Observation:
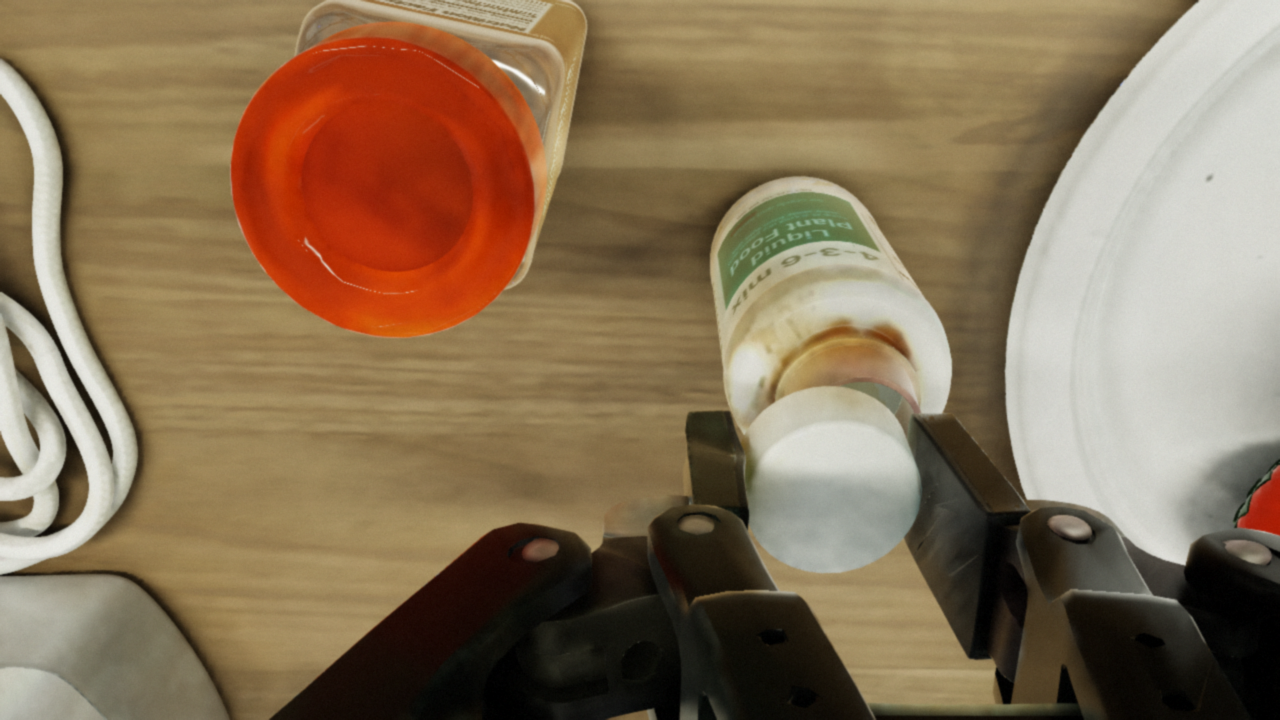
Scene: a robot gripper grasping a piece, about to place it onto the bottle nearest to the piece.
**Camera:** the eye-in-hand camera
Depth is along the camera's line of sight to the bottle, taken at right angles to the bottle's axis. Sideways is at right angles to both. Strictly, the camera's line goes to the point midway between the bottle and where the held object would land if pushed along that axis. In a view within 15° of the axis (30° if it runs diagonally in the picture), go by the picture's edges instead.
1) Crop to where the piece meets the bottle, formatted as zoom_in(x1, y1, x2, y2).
zoom_in(580, 170, 1000, 590)
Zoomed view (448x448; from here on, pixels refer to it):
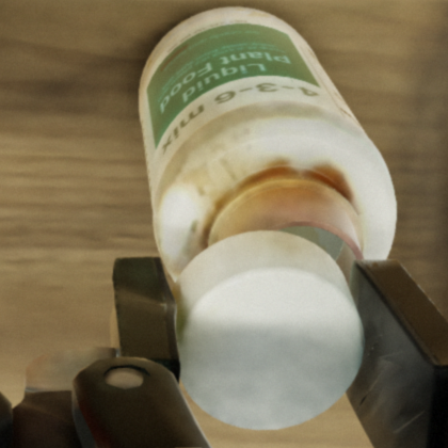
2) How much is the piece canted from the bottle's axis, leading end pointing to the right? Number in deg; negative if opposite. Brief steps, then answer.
Leading end at [257, 311]
10 mm back along its center line: [269, 347]
If it were straight, that would be at [267, 347]
The difference has a component of 1.3 px to the right
At about 7.23 px/mm, that's 1.3 / 7.23 = 0.2 mm
Its tail end leans asin(0.2 / 10) = 1° that way, so its leading end points to the left
Answer: -1
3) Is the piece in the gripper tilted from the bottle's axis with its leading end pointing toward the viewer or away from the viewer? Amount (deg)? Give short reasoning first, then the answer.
Leading end at [257, 311]
10 mm back along its center line: [269, 347]
If it were straight, that would be at [267, 347]
The difference has a component of 1.1 px away from the viewer
At about 6.12 px/mm, that's 1.1 / 6.12 = 0.2 mm
Its tail end leans asin(0.2 / 10) = 1° that way, so its leading end points toward the viewer
Answer: Toward, 1°
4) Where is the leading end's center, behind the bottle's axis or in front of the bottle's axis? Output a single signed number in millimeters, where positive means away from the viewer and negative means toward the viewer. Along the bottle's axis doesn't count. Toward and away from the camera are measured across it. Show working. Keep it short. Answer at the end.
Leading end at [257, 311], bottle at [297, 282]
Gap along the axis ≈ 13.2 mm
Pushed straight on, it lands at [245, 269]
Its miss has a component of 27.7 px toward the viewer
Scale that way ≈ 5.52 px/mm
Offset = 27.7 / 5.52 = 5.0 mm
Answer: -5.0
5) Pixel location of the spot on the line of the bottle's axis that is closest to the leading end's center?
[313, 324]
